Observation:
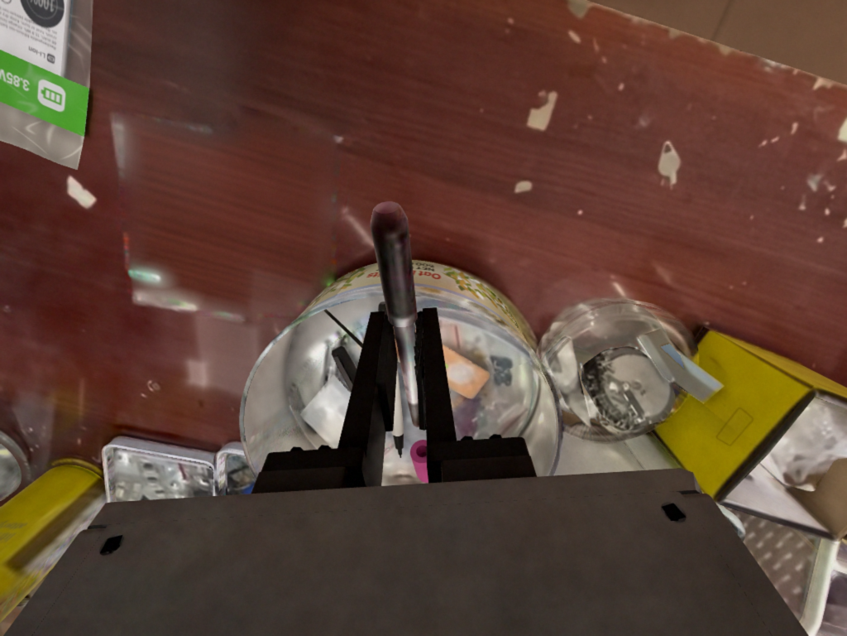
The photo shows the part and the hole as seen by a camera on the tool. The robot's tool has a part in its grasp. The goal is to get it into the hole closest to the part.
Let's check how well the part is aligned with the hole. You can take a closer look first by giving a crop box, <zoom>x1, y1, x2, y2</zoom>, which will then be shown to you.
<zoom>360, 380, 460, 480</zoom>
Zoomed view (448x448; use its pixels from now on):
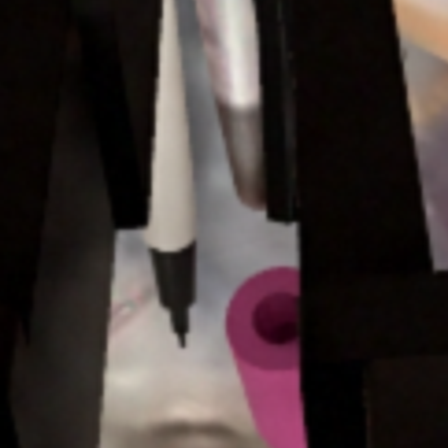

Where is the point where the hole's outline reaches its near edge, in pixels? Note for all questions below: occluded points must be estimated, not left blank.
[286, 343]

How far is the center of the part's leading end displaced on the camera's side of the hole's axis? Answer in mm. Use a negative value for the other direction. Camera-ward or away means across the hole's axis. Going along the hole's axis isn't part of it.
1.8

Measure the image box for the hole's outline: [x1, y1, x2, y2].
[252, 291, 307, 344]

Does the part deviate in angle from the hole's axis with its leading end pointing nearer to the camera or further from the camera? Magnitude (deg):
0°

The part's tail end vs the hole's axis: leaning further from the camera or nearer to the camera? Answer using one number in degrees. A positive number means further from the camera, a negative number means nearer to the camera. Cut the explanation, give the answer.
0

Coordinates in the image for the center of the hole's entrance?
[279, 317]

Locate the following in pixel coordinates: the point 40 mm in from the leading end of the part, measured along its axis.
[236, 13]

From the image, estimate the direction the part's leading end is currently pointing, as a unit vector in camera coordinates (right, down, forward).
[0.07, 0.71, 0.70]

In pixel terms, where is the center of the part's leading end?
[262, 189]

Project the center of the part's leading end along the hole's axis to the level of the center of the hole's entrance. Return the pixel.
[296, 324]

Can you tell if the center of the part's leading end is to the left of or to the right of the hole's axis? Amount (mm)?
Right, 2.2 mm

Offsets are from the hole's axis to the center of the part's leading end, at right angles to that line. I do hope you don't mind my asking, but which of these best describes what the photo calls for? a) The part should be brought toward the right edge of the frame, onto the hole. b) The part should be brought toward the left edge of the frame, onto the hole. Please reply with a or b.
b

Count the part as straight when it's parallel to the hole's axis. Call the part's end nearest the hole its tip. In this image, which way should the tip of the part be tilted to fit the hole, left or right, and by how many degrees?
Right, 3 degrees

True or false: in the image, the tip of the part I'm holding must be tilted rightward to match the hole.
True

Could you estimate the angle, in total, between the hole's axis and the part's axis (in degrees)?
3°
